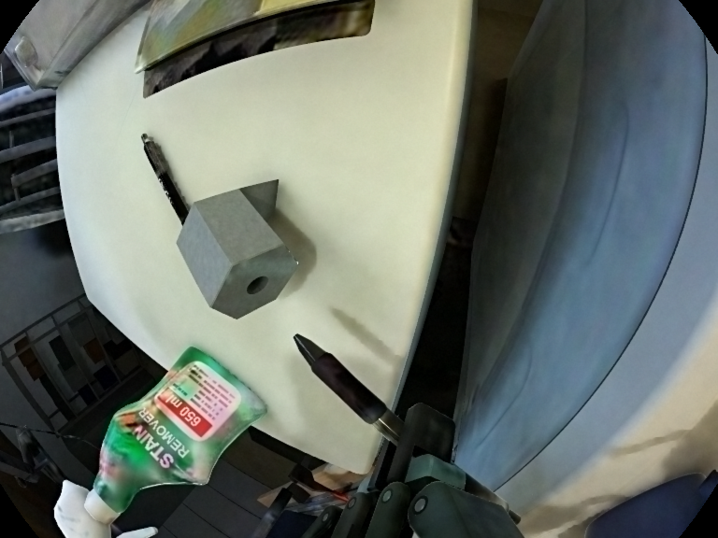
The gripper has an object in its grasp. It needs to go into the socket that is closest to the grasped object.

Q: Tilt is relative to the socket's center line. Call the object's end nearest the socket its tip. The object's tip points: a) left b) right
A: a

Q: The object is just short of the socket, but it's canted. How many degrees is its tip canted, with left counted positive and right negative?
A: +5°

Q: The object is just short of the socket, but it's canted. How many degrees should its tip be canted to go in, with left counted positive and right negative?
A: -5°

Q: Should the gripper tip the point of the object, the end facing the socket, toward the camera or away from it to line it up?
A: Away from it
